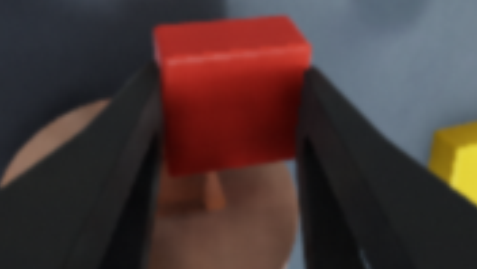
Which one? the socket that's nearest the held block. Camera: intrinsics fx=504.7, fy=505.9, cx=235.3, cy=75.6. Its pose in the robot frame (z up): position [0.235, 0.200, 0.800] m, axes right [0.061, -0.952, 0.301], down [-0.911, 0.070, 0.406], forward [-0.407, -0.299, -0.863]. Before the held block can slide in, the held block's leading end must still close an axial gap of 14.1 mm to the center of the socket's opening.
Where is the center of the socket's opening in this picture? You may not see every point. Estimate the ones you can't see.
(154, 188)
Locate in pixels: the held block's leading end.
(227, 149)
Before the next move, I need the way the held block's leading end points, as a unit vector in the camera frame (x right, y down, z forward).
[-0.03, 0.85, 0.53]
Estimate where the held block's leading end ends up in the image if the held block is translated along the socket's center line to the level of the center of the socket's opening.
(220, 188)
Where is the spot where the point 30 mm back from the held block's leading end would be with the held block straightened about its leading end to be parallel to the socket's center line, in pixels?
(246, 44)
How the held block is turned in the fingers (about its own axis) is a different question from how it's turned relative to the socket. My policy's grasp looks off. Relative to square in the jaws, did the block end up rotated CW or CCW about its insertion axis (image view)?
CCW
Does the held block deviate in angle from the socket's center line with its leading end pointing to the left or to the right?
Right
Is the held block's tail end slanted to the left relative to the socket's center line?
Yes
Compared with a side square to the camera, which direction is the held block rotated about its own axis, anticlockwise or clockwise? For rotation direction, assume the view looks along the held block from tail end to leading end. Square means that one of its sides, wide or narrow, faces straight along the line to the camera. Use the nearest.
Anticlockwise
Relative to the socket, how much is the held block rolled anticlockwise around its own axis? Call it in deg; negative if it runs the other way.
-2
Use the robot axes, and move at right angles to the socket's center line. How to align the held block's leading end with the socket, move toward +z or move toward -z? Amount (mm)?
-z, 2.7 mm
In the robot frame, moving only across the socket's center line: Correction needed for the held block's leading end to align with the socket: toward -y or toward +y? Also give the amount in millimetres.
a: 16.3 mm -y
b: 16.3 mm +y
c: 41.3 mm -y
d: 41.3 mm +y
b
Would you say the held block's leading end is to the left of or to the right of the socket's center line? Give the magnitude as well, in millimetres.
Right, 16.4 mm
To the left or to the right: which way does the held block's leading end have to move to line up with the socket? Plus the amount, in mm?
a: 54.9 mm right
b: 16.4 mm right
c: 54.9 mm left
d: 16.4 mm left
d
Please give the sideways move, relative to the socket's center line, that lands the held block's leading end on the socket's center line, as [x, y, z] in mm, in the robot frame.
[0.7, 16.3, -2.7]
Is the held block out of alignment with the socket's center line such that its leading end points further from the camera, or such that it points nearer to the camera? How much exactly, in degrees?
Nearer, 6°
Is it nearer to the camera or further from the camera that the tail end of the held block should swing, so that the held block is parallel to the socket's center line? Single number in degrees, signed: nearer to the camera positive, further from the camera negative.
6
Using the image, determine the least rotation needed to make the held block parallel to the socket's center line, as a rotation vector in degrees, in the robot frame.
[1, -7, -4]
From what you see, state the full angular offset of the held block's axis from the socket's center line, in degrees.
8°
